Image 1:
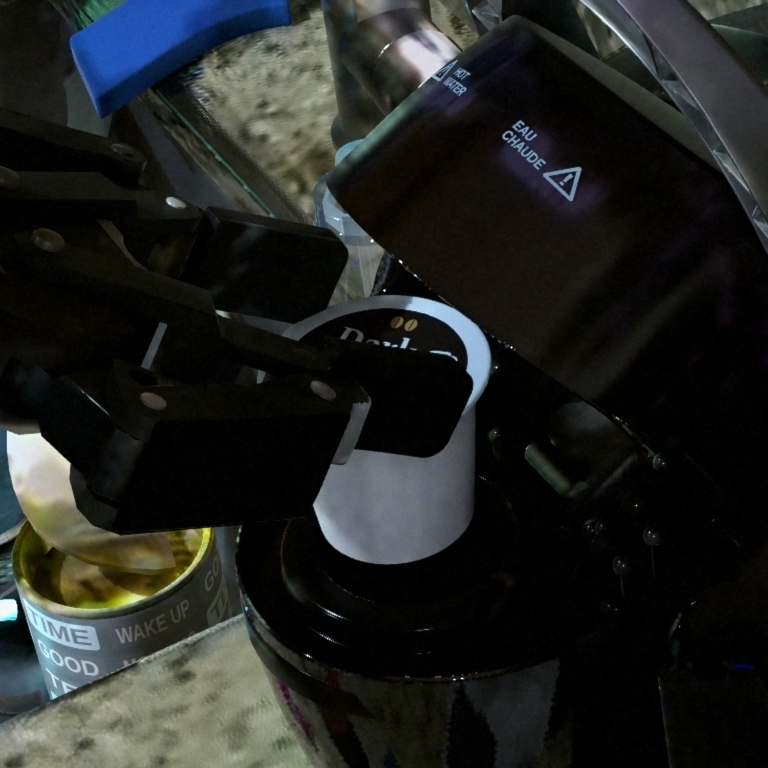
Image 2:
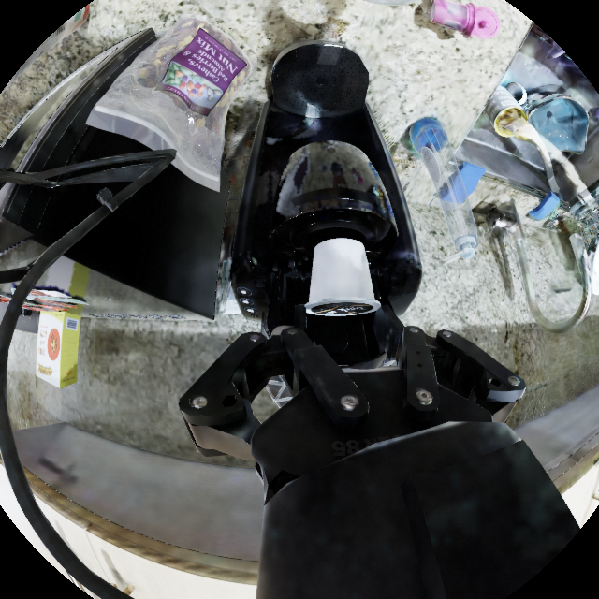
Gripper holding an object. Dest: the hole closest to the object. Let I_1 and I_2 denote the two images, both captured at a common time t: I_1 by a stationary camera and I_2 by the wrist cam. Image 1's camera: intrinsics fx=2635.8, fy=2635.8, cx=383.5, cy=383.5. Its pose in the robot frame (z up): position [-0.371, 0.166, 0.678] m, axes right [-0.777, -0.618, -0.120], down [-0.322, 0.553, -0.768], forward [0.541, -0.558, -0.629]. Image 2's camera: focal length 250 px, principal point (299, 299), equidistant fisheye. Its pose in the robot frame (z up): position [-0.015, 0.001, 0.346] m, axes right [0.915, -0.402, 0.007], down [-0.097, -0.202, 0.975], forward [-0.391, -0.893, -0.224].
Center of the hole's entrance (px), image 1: (416, 533)
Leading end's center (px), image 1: (397, 510)
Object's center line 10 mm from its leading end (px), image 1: (391, 477)
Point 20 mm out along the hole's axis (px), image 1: (406, 468)
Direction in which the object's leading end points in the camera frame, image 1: [0.12, 0.76, 0.64]
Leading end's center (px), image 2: (339, 249)
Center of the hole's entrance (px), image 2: (334, 243)
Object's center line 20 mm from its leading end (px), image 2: (340, 276)
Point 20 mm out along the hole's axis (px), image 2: (335, 268)
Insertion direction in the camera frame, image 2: [-0.01, -0.97, 0.22]
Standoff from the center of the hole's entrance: 6.5 mm
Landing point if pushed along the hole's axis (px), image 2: (338, 241)
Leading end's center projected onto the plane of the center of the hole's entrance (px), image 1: (400, 530)
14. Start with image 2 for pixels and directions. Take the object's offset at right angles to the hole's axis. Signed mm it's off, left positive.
-3.3 mm
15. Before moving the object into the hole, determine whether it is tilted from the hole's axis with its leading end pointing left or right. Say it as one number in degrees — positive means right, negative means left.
0
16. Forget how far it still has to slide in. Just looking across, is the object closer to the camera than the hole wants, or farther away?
closer
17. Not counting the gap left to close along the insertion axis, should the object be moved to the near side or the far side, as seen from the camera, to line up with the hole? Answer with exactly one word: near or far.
far
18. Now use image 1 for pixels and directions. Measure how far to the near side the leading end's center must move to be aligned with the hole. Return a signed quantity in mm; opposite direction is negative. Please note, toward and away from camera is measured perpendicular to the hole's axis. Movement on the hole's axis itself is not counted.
1.7
